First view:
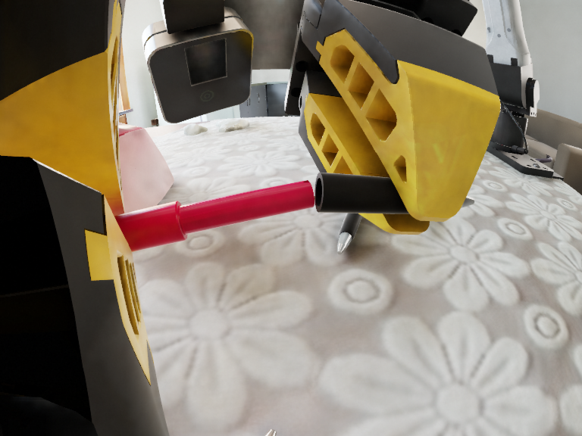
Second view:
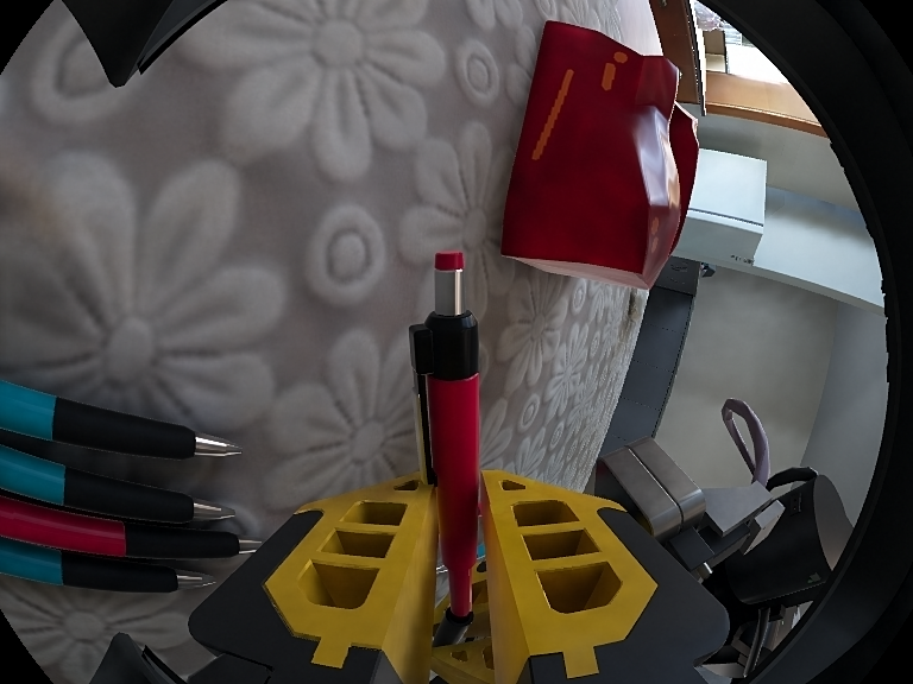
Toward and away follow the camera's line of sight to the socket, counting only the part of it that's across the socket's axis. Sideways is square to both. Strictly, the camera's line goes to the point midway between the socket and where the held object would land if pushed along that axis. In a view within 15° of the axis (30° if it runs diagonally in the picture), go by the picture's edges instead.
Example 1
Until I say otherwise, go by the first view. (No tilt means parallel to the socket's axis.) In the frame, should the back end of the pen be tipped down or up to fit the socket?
up

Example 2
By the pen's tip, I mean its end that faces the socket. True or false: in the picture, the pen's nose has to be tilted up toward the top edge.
False

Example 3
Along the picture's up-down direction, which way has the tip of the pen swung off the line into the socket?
Upward

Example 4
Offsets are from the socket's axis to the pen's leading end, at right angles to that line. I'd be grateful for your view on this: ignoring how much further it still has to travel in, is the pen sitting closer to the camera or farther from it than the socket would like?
farther

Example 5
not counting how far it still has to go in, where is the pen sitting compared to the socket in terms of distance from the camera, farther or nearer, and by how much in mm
farther, 2 mm

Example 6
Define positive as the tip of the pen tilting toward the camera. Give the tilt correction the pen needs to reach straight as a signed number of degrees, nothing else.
4
